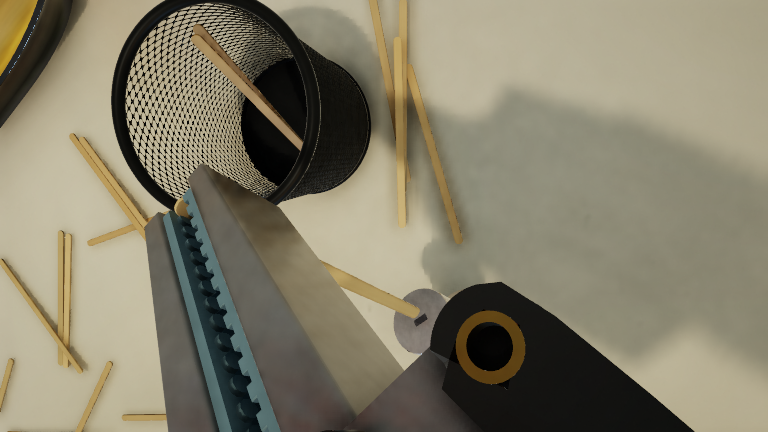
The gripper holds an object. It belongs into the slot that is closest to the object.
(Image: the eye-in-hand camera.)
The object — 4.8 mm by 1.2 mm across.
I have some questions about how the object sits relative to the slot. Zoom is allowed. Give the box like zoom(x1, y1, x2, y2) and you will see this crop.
zoom(370, 260, 470, 360)
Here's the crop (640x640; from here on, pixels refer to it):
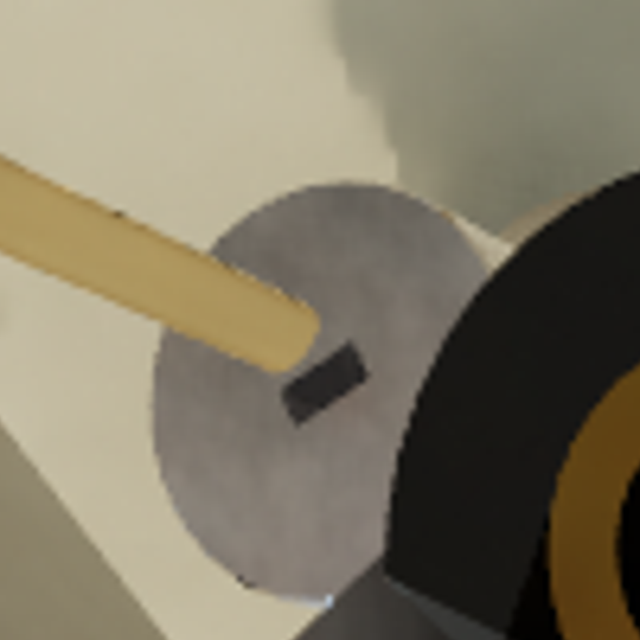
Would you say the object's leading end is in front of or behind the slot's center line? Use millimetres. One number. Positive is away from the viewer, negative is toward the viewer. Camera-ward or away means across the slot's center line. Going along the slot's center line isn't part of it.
-6
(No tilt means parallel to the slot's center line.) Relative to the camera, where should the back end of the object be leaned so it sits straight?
Away from the camera
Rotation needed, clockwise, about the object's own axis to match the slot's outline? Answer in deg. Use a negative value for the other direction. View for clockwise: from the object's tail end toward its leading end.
25
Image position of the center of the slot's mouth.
[324, 384]
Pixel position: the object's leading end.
[302, 344]
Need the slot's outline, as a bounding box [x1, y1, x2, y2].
[278, 339, 370, 428]
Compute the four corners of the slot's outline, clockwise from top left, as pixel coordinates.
[278, 390], [352, 339], [370, 377], [295, 428]
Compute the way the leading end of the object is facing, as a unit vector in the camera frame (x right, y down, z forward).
[0.52, 0.39, 0.76]
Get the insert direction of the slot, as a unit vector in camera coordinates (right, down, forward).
[0.55, 0.39, 0.74]
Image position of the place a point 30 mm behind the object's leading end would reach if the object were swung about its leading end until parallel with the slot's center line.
[39, 231]
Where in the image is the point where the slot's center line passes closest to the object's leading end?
[223, 343]
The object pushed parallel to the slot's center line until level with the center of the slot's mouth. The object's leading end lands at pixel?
[401, 386]
